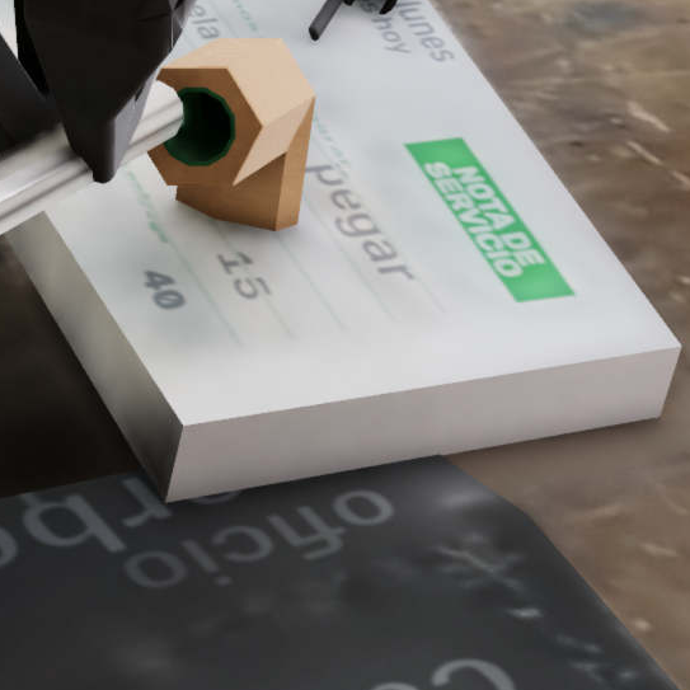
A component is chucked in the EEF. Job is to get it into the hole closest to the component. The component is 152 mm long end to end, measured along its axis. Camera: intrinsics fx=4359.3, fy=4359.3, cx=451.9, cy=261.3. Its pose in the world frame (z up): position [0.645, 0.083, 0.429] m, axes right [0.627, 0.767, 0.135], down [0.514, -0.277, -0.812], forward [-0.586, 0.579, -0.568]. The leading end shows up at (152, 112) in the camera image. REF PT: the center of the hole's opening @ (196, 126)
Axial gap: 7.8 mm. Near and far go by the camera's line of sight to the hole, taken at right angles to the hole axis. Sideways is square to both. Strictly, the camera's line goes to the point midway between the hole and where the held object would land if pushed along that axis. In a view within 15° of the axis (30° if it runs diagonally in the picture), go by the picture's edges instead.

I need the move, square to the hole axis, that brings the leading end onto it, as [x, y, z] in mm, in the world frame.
[5.1, 2.6, -1.9]

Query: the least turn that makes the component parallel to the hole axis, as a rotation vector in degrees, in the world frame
[0, 0, 0]

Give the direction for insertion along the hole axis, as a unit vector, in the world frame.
[-0.53, 0.76, -0.37]

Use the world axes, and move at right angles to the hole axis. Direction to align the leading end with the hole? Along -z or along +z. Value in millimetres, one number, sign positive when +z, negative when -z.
-1.9

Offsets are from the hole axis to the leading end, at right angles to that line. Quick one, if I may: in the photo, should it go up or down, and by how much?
Down, 5.4 mm

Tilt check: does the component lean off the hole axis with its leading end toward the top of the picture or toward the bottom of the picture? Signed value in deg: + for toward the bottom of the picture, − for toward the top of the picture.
0

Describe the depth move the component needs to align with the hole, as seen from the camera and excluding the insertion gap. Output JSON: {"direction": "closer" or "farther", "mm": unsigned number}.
{"direction": "closer", "mm": 2.7}

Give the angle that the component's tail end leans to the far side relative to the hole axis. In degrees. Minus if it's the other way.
0
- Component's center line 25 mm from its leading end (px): (108, 135)
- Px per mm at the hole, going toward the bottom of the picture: 6.3
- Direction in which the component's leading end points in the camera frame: [0.20, -0.17, 0.96]
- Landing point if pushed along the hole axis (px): (165, 104)
